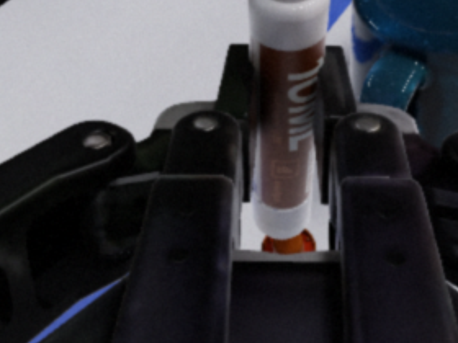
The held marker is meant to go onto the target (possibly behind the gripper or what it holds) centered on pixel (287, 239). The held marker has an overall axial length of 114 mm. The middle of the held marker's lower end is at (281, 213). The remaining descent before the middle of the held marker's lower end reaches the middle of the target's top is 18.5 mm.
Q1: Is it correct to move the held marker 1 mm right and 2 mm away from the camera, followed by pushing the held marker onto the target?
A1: Not yet. Tilt the held marker's top 5.1° left and 2.8° away from the camera, pivoting on its bottom. Then make that move, and guide it straight on.
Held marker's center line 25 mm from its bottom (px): (283, 168)
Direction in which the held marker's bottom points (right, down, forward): [-0.02, 0.69, 0.72]
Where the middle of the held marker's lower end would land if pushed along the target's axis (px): (285, 243)
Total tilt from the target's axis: 5.8°
